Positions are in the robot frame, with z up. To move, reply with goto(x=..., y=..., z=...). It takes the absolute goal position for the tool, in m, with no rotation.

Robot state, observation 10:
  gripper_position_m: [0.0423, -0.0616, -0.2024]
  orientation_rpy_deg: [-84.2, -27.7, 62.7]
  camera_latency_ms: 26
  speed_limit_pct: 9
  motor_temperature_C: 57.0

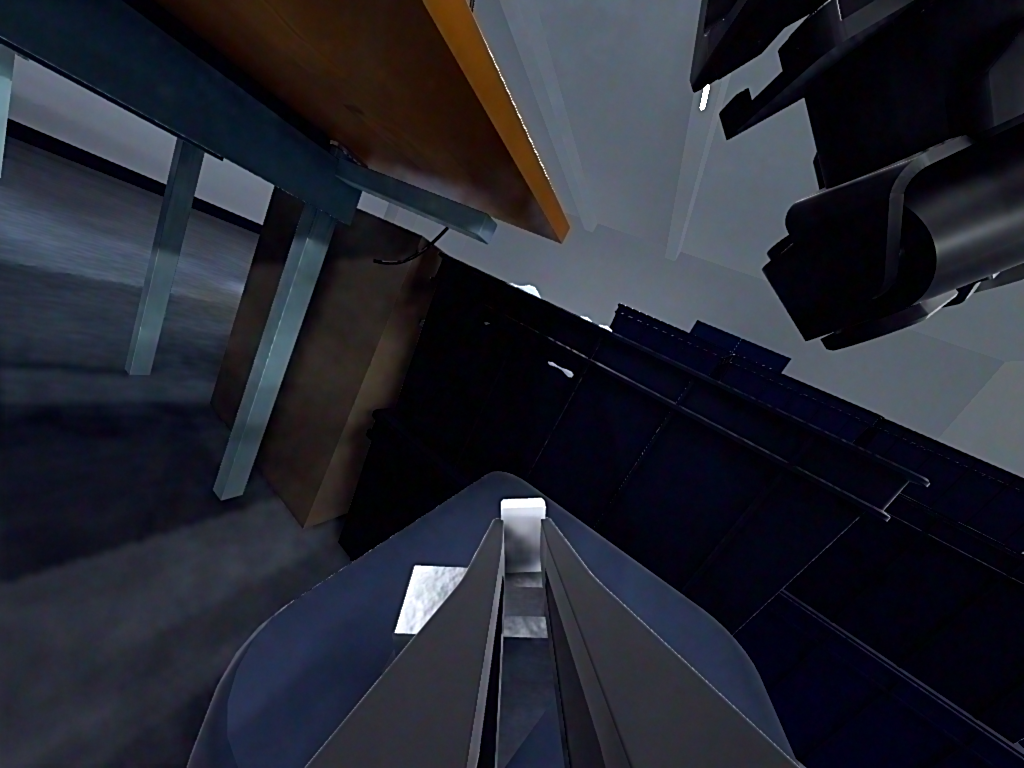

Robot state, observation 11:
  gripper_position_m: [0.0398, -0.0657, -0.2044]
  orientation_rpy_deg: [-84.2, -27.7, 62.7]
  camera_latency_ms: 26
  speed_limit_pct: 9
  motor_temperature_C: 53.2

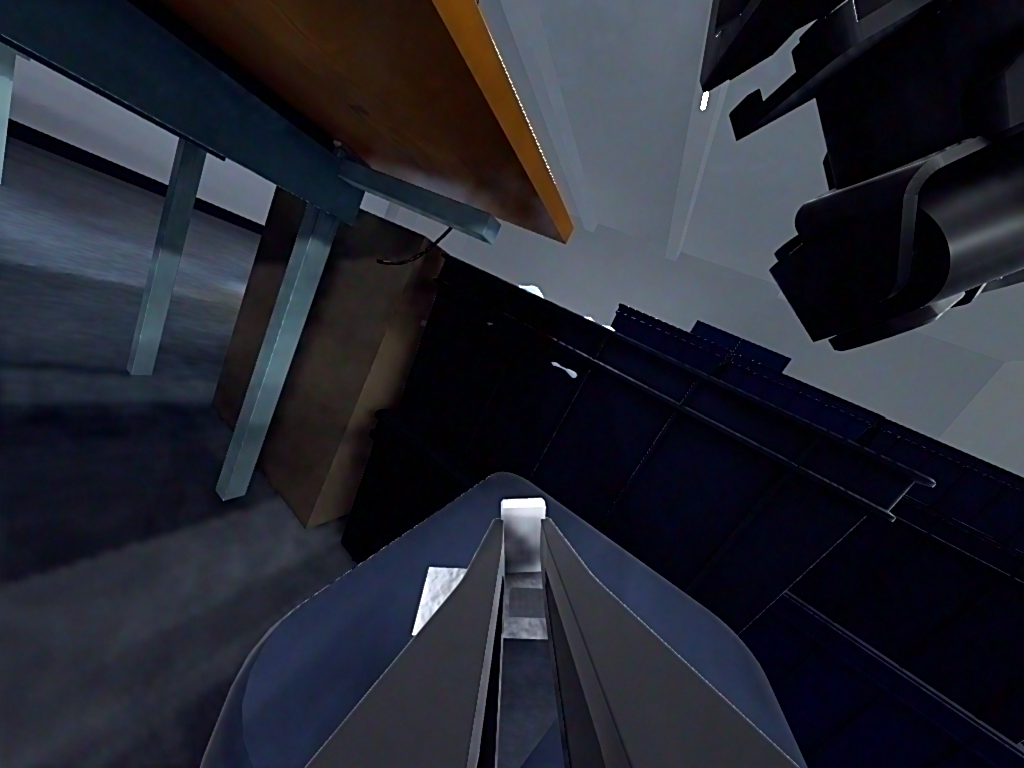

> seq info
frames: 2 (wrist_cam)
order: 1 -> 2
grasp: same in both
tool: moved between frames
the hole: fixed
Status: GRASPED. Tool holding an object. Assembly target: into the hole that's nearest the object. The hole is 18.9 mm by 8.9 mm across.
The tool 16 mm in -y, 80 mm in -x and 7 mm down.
goto(x=-0.0402, y=-0.0817, z=-0.2114)
